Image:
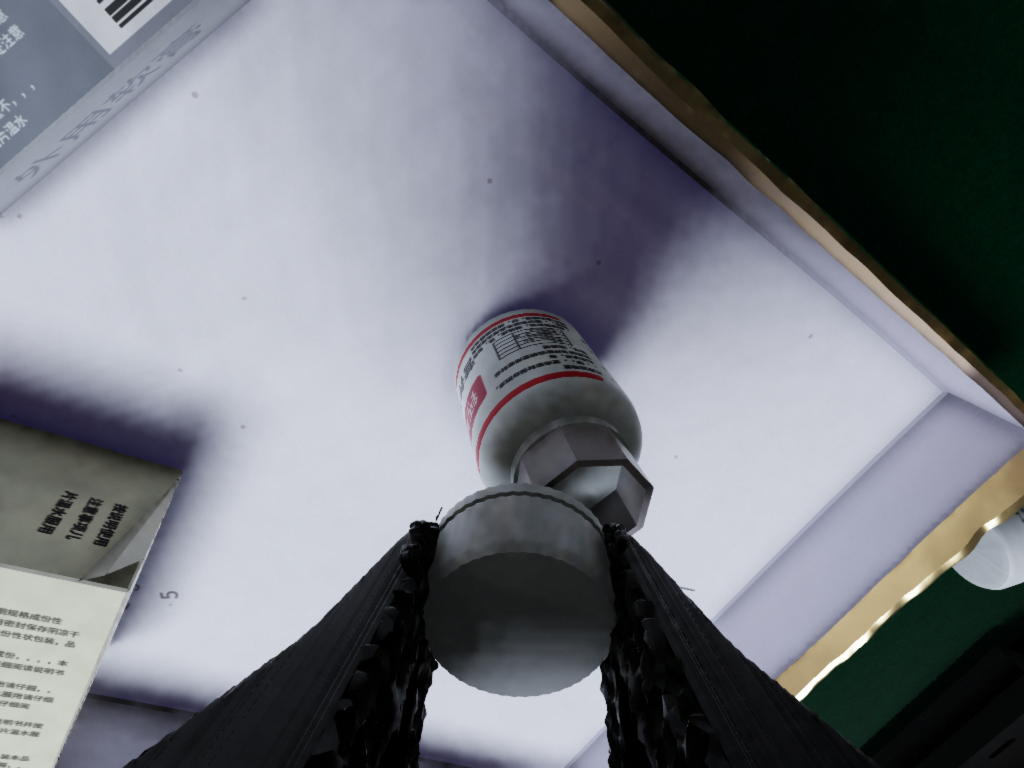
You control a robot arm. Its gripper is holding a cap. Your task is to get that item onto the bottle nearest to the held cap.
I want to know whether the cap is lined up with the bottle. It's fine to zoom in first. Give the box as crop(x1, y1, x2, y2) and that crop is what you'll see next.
crop(200, 238, 730, 768)
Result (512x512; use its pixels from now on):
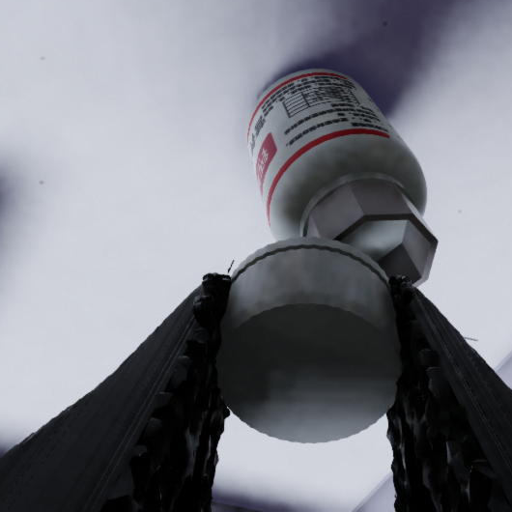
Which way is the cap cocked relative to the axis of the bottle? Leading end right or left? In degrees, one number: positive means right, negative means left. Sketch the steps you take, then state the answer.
Leading end at (309, 308)
10 mm back along its center line: (308, 351)
If it were straight, that would be at (323, 354)
The difference has a component of 12.5 px left
At about 6.41 px/mm, that's 12.5 / 6.41 = 2.0 mm
Its back end leans asin(2.0 / 10) = 12° that way, so its leading end points right
=> 12
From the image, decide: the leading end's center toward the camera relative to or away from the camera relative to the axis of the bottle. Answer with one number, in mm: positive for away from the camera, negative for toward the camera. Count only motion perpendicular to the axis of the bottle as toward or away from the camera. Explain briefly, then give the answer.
Leading end at (309, 308), bottle at (378, 263)
Gap along the axis ≈ 8.7 mm
Pushed straight on, it lands at (298, 275)
Its miss has a component of 19.6 px toward the camera
Scale that way ≈ 3.95 px/mm
Offset = 19.6 / 3.95 = 5.0 mm
=> -5.0
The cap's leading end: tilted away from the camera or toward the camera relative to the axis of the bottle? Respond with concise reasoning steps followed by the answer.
Leading end at (309, 308)
10 mm back along its center line: (308, 351)
If it were straight, that would be at (323, 354)
The difference has a component of 7.0 px toward the camera
At about 4.35 px/mm, that's 7.0 / 4.35 = 1.6 mm
Its back end leans asin(1.6 / 10) = 9° that way, so its leading end points away from the camera
=> away
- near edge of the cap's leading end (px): (281, 238)
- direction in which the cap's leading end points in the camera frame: [0.03, -0.40, 0.92]
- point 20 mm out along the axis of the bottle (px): (418, 345)
